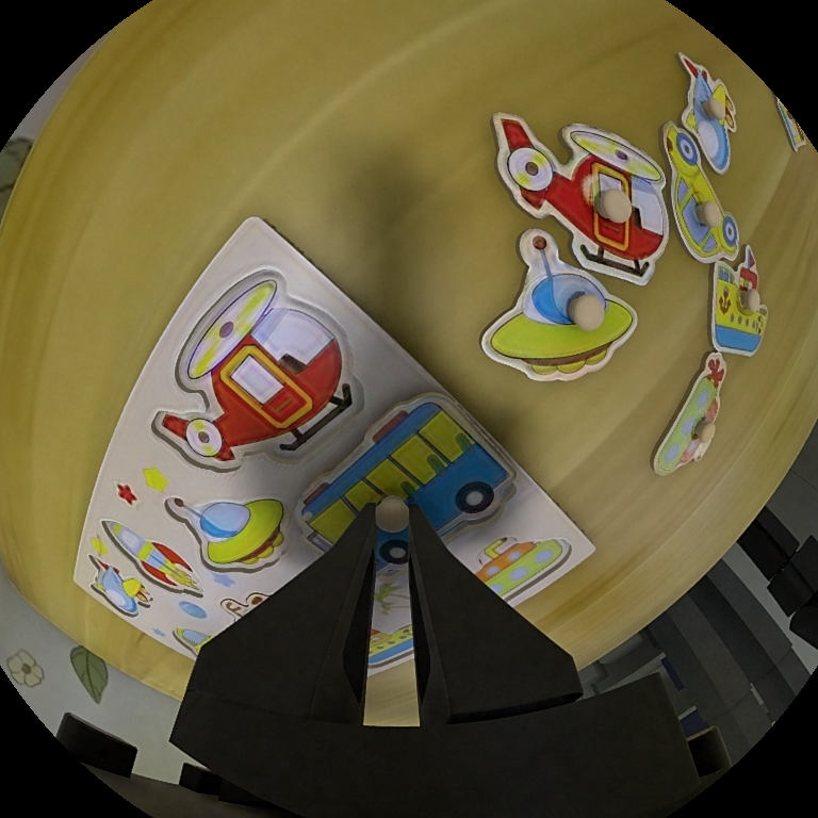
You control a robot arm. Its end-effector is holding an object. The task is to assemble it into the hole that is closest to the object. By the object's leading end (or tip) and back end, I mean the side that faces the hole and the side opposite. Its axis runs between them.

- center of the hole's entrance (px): (409, 523)
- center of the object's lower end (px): (394, 502)
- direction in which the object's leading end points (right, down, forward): [-0.01, -0.33, 0.94]
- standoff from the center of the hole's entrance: 4 mm
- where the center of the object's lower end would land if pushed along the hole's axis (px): (393, 495)
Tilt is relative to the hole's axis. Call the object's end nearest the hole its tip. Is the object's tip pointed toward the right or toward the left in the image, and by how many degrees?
Toward the right, 5°
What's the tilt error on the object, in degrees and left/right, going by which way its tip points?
5° right
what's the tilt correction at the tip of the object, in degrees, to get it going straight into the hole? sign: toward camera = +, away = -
+5°
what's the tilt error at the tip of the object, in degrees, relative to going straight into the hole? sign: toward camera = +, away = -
-5°
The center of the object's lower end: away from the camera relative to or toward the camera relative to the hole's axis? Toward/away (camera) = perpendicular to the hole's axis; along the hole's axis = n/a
toward
